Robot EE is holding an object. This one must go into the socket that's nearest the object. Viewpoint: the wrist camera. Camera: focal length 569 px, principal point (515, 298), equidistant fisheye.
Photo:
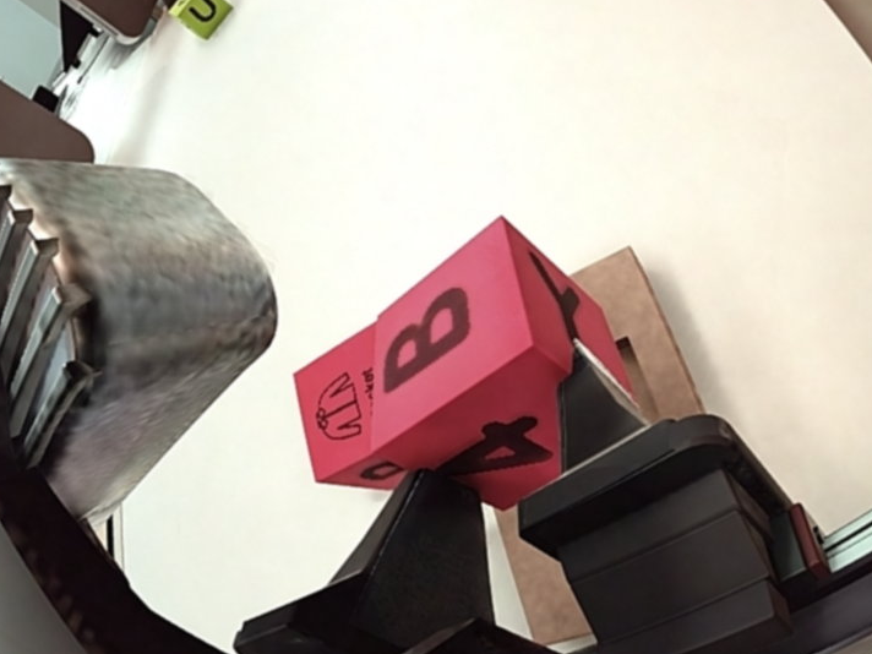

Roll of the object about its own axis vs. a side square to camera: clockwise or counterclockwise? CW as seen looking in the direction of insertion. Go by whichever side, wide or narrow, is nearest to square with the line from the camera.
Clockwise
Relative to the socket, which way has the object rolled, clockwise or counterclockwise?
Counterclockwise
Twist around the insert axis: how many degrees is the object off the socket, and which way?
4°, counterclockwise
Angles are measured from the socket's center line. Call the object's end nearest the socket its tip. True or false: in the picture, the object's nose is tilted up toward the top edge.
False
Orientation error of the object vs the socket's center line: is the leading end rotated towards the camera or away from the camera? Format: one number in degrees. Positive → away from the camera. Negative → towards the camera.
-22
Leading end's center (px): (555, 407)
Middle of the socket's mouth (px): (584, 434)
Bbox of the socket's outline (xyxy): [497, 335, 683, 530]
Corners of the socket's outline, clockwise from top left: (497, 394), (627, 335), (683, 476), (538, 530)
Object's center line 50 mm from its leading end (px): (437, 326)
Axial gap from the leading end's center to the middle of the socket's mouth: 35.4 mm
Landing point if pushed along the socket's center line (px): (589, 422)
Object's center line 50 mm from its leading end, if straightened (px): (478, 372)
